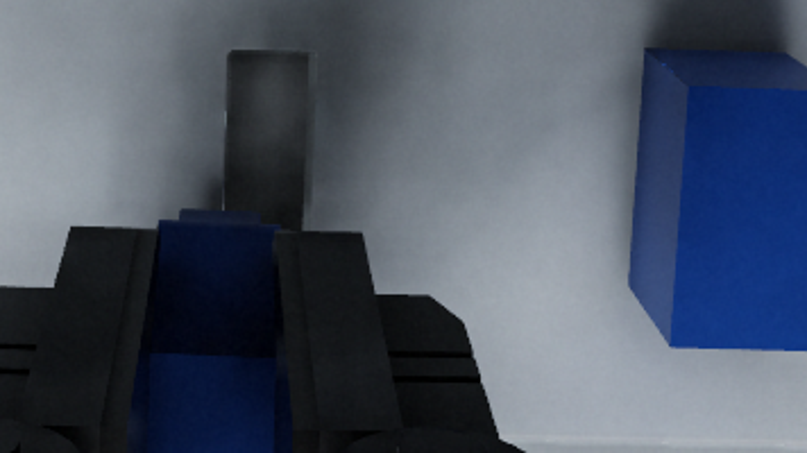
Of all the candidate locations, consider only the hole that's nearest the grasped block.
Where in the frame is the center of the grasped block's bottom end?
(214, 316)
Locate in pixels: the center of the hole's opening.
(267, 163)
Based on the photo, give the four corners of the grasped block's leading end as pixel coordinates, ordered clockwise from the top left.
(180, 208), (259, 212), (249, 423), (170, 420)
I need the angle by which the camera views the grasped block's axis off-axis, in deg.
17°
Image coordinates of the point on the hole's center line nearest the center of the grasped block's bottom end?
(268, 171)
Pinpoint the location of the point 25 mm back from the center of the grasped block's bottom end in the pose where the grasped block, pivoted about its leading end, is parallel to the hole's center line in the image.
(217, 426)
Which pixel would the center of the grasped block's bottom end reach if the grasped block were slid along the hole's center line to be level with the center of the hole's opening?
(214, 306)
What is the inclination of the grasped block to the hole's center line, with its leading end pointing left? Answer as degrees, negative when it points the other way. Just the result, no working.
-1
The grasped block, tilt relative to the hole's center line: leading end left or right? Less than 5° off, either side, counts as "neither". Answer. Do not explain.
neither
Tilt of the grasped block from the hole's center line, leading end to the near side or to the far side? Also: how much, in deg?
Far side, 2°
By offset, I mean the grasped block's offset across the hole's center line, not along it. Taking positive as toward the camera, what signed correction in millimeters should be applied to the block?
+12 mm
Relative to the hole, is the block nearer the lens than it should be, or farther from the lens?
Farther
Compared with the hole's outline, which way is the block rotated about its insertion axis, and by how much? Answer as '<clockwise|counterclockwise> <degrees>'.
clockwise 2
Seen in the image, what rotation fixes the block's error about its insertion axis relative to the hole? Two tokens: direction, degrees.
anticlockwise 2
